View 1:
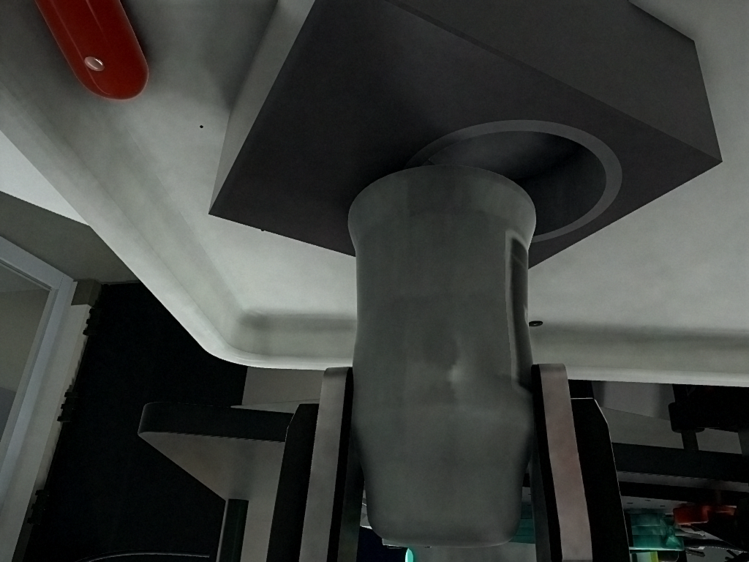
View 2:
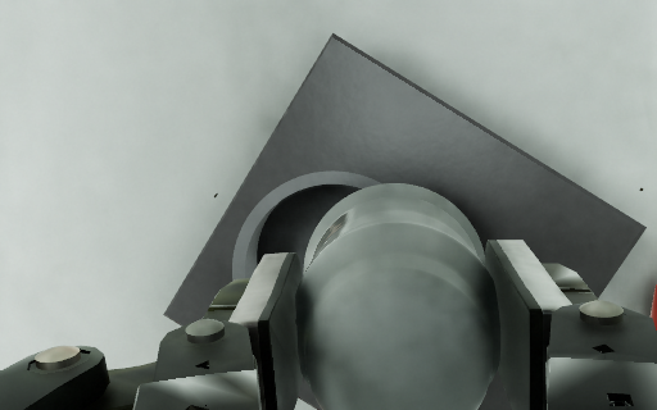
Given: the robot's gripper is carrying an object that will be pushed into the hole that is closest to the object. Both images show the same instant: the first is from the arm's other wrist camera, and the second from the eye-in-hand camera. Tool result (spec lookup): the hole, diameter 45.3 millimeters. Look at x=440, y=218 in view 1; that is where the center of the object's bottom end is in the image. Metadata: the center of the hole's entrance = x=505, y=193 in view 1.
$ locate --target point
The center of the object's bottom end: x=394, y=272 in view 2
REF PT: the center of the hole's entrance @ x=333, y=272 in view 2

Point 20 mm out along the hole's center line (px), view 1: x=508, y=268
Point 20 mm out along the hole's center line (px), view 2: x=328, y=290
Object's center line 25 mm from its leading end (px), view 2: x=395, y=296
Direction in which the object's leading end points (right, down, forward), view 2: [0.08, -0.11, 0.99]
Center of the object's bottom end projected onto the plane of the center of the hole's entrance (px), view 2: x=393, y=267
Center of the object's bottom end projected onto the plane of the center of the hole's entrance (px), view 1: x=440, y=196
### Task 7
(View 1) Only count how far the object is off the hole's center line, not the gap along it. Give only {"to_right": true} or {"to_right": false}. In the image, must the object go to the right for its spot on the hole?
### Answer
{"to_right": true}
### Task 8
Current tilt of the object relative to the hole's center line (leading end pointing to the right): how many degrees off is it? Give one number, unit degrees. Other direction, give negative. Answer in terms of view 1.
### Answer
-1.2
